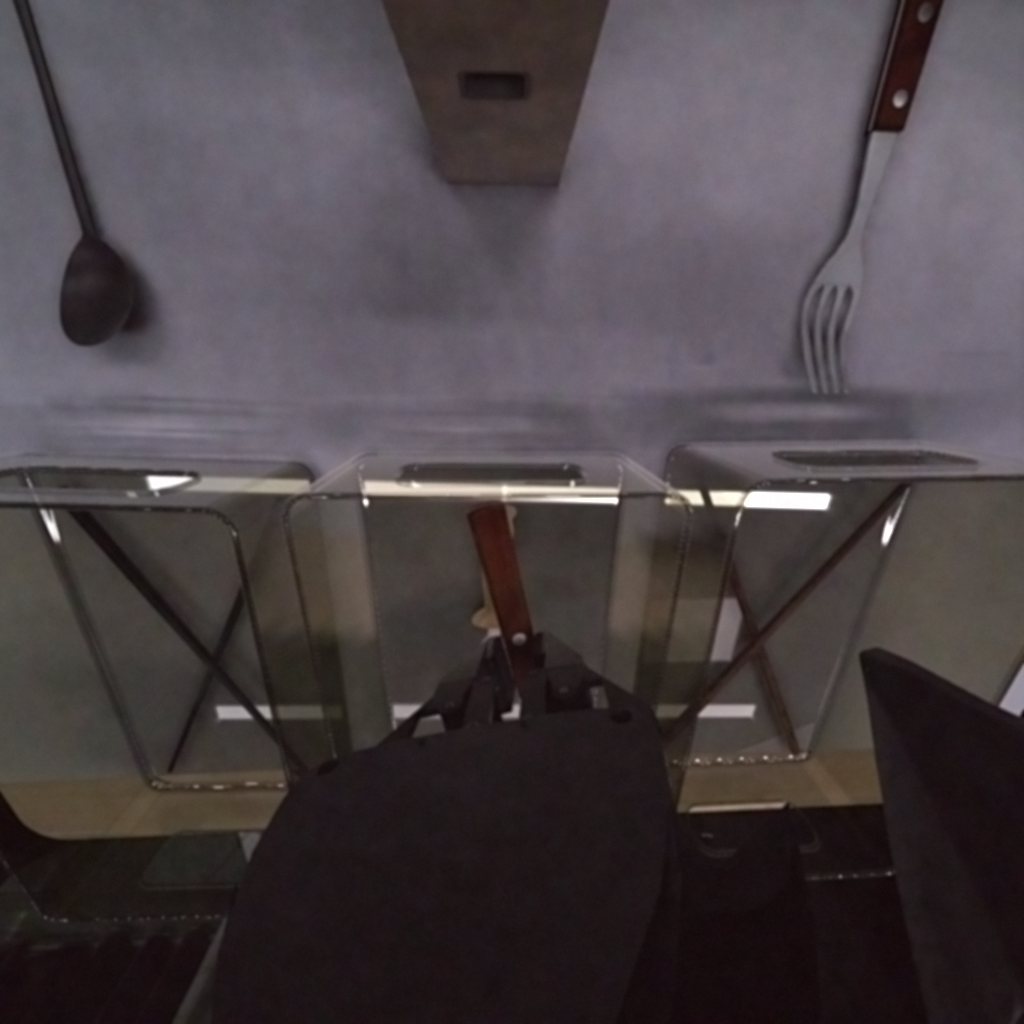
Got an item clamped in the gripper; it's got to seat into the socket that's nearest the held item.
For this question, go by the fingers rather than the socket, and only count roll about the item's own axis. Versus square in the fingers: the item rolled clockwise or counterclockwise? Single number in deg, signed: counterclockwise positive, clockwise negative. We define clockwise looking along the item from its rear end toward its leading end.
-10.1
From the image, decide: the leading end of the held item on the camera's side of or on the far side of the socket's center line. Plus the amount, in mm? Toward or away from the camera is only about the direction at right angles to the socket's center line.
far side, 5.0 mm
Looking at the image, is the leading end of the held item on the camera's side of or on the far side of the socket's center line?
far side
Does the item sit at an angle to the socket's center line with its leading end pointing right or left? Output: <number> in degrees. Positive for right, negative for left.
-13.5
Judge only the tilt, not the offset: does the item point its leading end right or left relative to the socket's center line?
left
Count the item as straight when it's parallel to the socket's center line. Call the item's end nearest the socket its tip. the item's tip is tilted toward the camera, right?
no
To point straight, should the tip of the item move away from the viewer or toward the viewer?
toward
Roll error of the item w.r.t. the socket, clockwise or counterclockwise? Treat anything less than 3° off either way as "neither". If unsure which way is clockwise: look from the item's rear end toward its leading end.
clockwise
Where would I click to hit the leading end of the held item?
(484, 504)
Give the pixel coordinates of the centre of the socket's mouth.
(494, 86)
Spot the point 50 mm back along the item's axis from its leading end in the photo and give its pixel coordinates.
(511, 611)
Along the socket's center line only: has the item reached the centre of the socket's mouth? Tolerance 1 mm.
no
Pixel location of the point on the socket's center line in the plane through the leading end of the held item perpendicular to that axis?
(495, 508)
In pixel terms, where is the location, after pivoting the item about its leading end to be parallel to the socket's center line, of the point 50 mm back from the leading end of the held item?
(485, 607)
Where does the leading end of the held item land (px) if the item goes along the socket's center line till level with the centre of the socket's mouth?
(479, 96)
